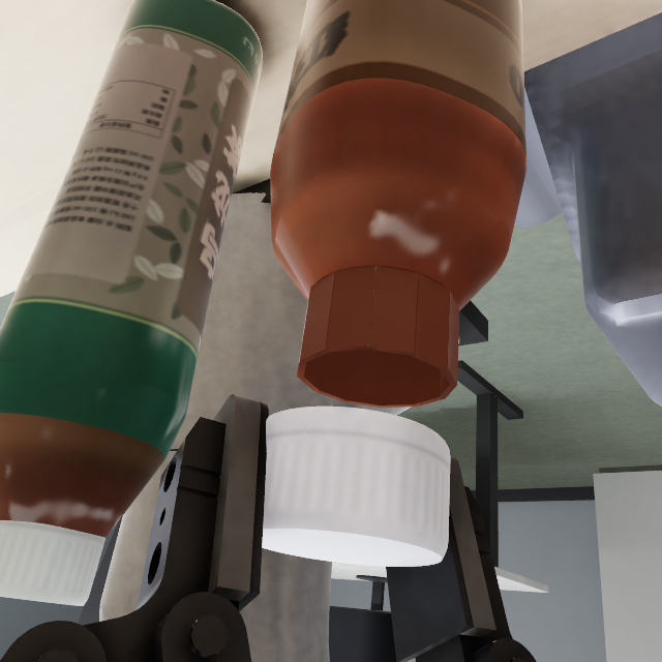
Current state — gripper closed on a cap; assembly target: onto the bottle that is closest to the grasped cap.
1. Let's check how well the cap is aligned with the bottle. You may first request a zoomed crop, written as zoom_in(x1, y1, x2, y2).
zoom_in(220, 270, 580, 630)
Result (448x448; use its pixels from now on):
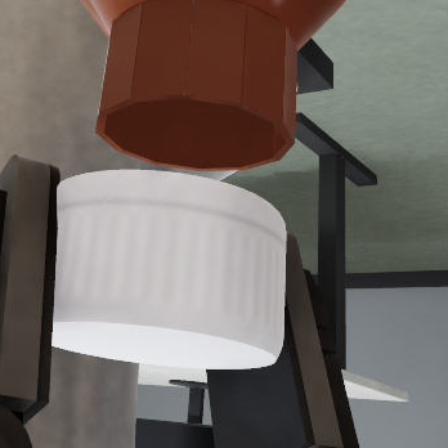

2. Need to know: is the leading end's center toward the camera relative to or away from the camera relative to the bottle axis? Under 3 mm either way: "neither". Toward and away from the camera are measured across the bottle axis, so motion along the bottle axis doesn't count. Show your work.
Leading end at (163, 211), bottle at (192, 137)
Gap along the axis ≈ 13.0 mm
Pushed straight on, it lands at (170, 136)
Its miss has a component of 1.3 px away from the camera
Scale that way ≈ 2.23 px/mm
Offset = 1.3 / 2.23 = 0.6 mm
=> neither

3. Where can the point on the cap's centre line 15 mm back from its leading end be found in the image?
(153, 307)

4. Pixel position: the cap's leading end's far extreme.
(161, 244)

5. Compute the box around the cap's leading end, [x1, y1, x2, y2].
[44, 166, 285, 246]

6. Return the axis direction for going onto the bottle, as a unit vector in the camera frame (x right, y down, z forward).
[0.11, -0.89, 0.44]

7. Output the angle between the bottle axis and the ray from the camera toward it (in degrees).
68°

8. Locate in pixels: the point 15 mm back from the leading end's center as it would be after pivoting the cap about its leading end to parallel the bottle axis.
(153, 308)
